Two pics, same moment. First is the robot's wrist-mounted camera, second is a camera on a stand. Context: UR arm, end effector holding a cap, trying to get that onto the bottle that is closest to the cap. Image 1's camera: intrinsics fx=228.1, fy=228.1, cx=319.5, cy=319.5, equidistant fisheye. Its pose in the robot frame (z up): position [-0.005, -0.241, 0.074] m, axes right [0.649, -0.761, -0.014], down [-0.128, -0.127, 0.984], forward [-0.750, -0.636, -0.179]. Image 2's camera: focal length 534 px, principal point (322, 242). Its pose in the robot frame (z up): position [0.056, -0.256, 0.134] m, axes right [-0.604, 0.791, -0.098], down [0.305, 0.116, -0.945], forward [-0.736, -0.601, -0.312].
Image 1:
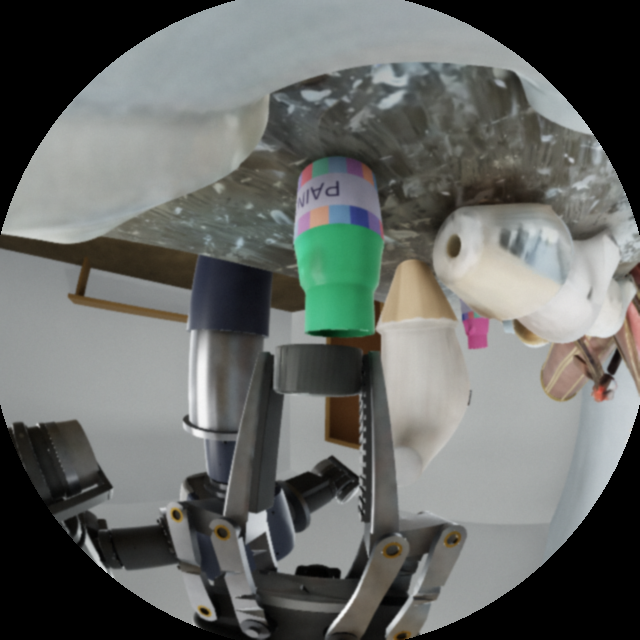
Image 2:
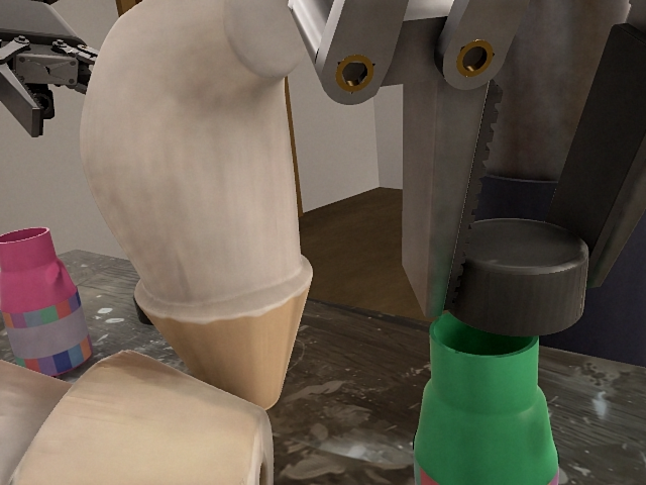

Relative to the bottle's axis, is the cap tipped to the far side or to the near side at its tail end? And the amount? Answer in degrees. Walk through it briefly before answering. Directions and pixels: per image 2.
If it were straight, the cap would be seen about 65° from end-on
It's seen about 61° from end-on
Its tail end leans 65 - 61 = 4° to the near side, so its leading end points to the far side
=> near side, 4°

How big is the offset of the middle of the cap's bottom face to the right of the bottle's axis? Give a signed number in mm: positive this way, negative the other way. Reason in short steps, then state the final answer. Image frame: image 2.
Leading end at (509, 300), bottle at (482, 330)
Gap along the axis ≈ 6.6 mm
Pushed straight on, it lands at (509, 322)
Its miss has a component of 27.1 px right
Scale that way ≈ 3.9 px/mm
Offset = 27.1 / 3.9 = 6.9 mm
=> 6.9

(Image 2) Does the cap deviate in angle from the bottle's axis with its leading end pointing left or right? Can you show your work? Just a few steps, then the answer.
Leading end at (509, 300)
10 mm back along its center line: (512, 267)
If it were straight, that would be at (510, 265)
The difference has a component of 1.6 px right
At about 4.04 px/mm, that's 1.6 / 4.04 = 0.4 mm
Its tail end leans asin(0.4 / 10) = 2° that way, so its leading end points left
=> left

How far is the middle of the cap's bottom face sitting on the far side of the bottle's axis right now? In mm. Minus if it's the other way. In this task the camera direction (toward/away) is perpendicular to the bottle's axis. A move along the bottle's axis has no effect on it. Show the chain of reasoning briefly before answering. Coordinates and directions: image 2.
Image 2: leading end at (509, 300), bottle at (482, 330)
Image 1: leading end at (318, 350), bottle at (339, 333)
Let g be the gap along the axis, d the offset away from image 2's camera, and s the offset to the right in image 2
s ≈ 6.9 mm
In image 2 it looks 8.2 mm out along the axis: 0.88 g + 0.47 d - 0.01 s = 8.2
In image 1 it looks -8.5 mm across the axis (right is positive): -0.43 d - 0.91 s = -8.5
Solving: g = 6.6 mm, d = 5.2 mm
=> 5.2
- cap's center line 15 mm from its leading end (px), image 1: (317, 387)
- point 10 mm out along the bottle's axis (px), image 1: (339, 358)
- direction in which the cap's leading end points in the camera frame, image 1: [0.03, -0.97, 0.25]
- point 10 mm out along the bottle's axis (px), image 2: (482, 296)
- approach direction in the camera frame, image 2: [0.10, 0.95, 0.31]
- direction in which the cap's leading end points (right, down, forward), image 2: [0.08, 0.92, 0.38]
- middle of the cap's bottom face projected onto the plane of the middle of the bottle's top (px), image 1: (318, 334)
